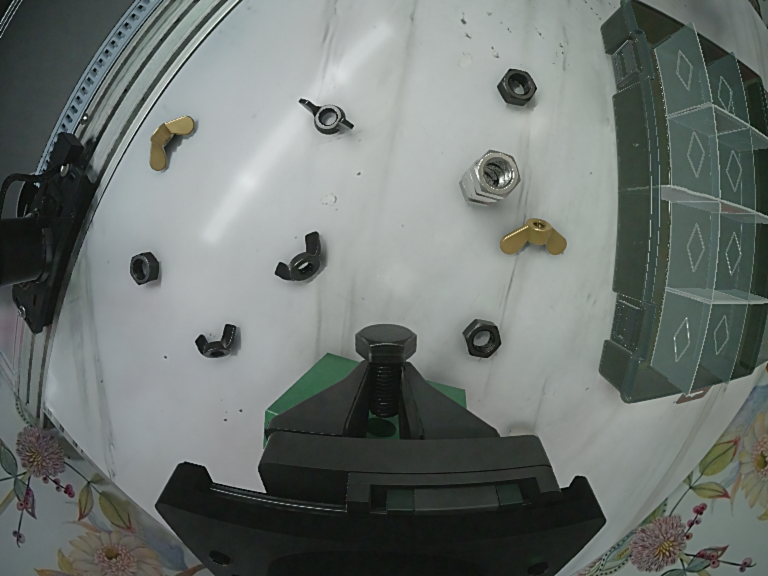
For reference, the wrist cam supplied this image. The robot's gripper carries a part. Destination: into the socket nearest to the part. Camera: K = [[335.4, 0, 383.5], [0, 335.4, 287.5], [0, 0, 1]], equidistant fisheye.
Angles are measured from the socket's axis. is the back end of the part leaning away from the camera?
no

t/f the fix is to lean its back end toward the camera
false

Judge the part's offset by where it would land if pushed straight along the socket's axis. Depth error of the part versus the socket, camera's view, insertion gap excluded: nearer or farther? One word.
nearer

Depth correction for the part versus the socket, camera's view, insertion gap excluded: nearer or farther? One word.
farther

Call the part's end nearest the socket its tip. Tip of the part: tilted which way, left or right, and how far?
10.8° to the right
